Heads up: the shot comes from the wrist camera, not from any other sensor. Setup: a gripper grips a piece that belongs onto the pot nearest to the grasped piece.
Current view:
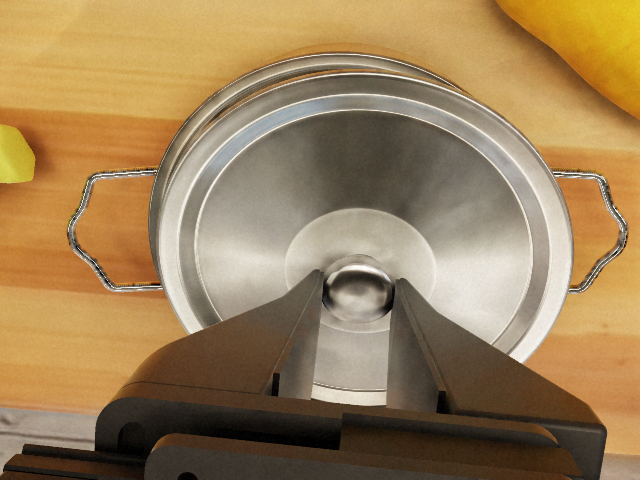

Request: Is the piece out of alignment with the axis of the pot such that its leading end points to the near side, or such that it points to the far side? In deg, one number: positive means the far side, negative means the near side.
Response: -4.4
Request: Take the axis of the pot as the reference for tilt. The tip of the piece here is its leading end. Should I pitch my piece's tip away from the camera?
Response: Yes.
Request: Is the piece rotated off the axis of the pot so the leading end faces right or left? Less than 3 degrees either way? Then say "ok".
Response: ok
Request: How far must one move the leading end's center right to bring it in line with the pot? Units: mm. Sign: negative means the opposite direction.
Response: -5
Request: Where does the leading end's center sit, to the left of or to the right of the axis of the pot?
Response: right
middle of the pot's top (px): (340, 246)
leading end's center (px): (360, 264)
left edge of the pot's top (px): (146, 235)
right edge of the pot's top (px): (538, 258)
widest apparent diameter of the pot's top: 393 px
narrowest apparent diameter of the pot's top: 348 px
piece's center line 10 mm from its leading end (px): (358, 288)
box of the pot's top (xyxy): [147, 51, 539, 401]
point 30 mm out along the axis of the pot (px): (335, 311)
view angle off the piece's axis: 33.7 degrees
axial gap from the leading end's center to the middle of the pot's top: 9 mm
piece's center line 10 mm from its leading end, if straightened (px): (359, 285)
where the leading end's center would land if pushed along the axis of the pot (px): (361, 247)
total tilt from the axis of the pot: 4.6 degrees
